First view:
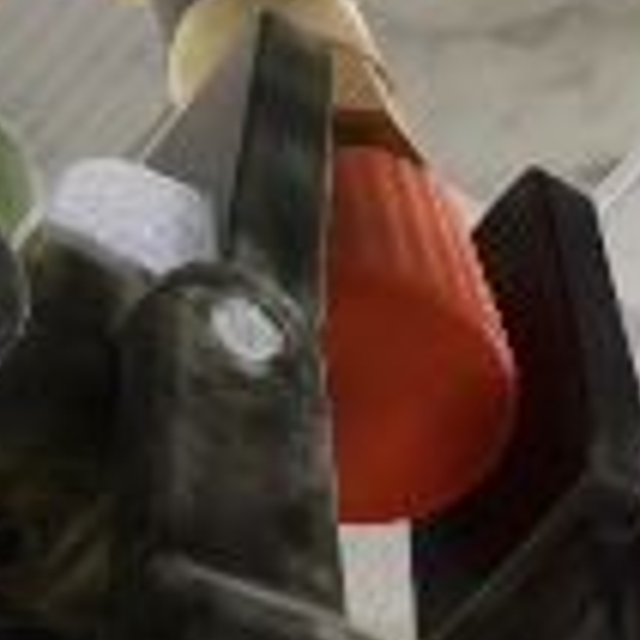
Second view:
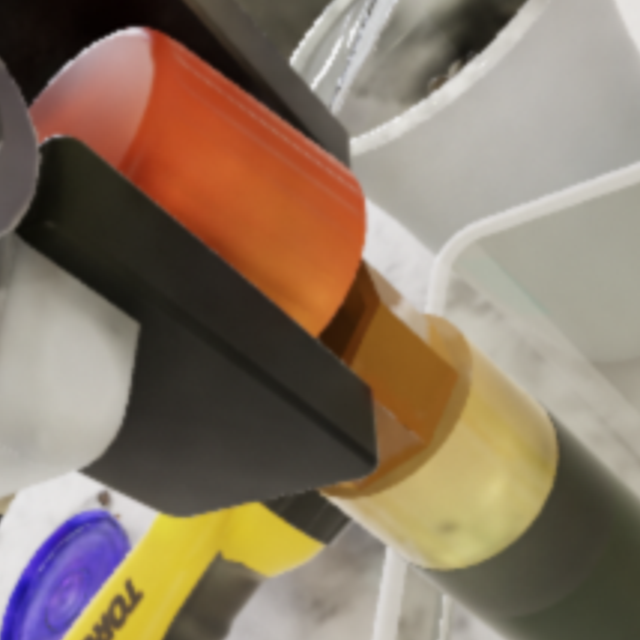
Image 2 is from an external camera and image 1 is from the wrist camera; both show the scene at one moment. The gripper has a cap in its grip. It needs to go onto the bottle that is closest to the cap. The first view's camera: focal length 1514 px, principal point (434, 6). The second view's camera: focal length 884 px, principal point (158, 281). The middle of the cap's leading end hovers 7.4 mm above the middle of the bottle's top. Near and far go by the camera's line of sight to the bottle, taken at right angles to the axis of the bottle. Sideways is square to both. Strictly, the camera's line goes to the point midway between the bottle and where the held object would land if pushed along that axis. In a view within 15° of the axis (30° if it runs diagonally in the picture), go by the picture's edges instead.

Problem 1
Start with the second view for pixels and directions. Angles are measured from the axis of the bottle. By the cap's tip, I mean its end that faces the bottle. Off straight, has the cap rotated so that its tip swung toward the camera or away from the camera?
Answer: Away from the camera
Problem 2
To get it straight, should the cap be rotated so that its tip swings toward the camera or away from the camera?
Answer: Toward the camera
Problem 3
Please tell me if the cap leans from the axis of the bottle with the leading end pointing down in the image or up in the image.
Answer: Up
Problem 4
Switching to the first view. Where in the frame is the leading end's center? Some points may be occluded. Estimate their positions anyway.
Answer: (341, 262)
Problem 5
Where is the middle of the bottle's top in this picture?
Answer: (324, 193)
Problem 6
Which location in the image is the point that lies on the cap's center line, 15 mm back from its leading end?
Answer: (353, 375)
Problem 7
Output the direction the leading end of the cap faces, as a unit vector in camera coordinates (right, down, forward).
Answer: [-0.12, -0.42, 0.90]
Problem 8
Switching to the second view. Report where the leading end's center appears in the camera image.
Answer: (257, 272)
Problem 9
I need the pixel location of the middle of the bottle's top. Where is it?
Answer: (294, 336)
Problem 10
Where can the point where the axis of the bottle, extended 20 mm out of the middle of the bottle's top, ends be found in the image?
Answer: (136, 200)
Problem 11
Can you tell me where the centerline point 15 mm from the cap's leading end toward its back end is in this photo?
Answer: (133, 179)
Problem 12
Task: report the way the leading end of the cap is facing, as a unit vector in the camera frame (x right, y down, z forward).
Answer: [0.70, 0.48, 0.53]
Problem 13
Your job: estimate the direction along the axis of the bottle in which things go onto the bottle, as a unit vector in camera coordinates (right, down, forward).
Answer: [0.71, 0.58, 0.41]
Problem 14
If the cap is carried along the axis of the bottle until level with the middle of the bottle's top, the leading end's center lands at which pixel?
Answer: (311, 320)
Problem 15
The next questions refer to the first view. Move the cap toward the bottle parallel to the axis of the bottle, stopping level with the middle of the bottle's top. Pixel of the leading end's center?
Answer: (323, 212)
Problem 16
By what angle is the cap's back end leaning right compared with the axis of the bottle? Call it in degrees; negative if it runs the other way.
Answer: -8
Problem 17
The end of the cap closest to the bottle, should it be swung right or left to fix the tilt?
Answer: It should be swung left.
